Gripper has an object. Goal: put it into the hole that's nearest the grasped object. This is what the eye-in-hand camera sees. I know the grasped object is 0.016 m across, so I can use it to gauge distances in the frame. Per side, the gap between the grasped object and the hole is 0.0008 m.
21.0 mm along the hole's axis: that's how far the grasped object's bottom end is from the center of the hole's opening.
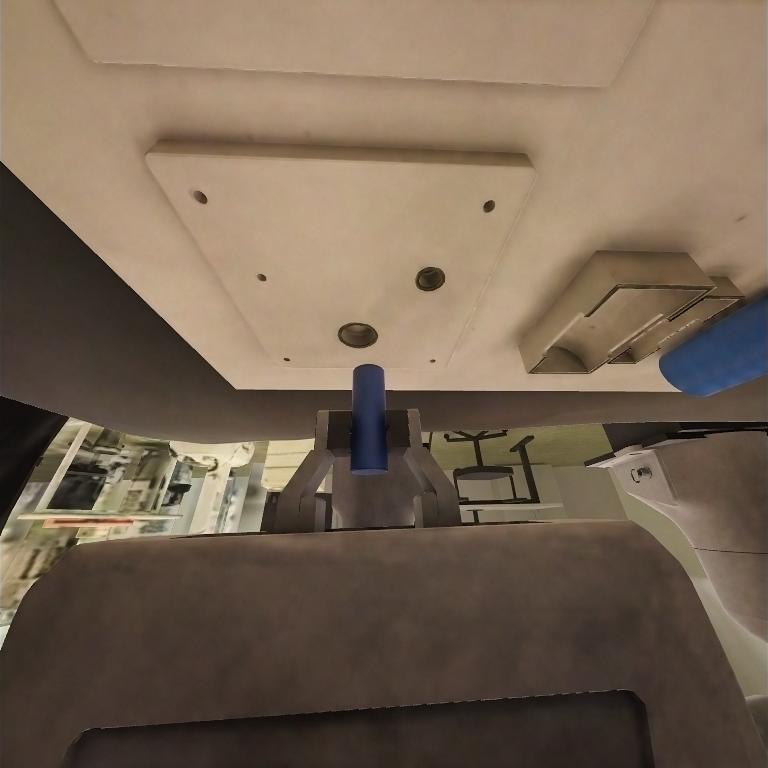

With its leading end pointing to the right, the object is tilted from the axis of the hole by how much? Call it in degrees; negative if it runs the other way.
-1
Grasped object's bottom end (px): x=368, y=371
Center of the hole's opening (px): x=358, y=336
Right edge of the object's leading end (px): x=384, y=371
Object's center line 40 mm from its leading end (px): x=369, y=450
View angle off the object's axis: 59°
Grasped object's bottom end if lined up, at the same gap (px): x=356, y=369
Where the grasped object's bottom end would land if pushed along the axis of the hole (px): x=369, y=338
